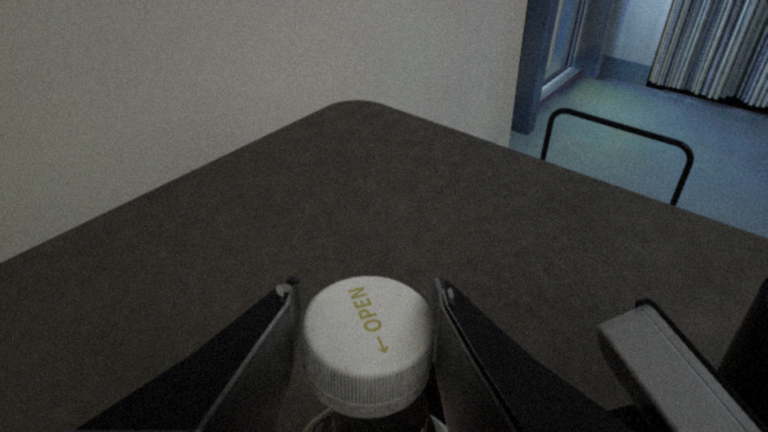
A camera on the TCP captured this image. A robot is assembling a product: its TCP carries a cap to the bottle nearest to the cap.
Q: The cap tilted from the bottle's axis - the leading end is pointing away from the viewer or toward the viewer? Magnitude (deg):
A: 0 deg

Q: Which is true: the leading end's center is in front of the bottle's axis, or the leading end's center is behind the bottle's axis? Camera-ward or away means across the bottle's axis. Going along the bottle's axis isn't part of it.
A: behind

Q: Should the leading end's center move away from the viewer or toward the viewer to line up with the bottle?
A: toward

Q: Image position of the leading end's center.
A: (367, 362)

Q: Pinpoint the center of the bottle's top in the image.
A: (380, 406)

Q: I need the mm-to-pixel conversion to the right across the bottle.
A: 3.9

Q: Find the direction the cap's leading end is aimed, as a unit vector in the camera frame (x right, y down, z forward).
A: [-0.02, 0.80, 0.60]

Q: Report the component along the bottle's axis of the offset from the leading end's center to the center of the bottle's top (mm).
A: 14.6 mm

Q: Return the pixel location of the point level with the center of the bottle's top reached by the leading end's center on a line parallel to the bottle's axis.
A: (367, 398)

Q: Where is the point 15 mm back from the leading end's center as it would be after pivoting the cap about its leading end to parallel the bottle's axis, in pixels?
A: (368, 319)

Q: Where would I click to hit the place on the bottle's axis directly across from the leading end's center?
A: (381, 369)

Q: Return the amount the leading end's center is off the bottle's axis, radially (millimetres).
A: 3.9 mm
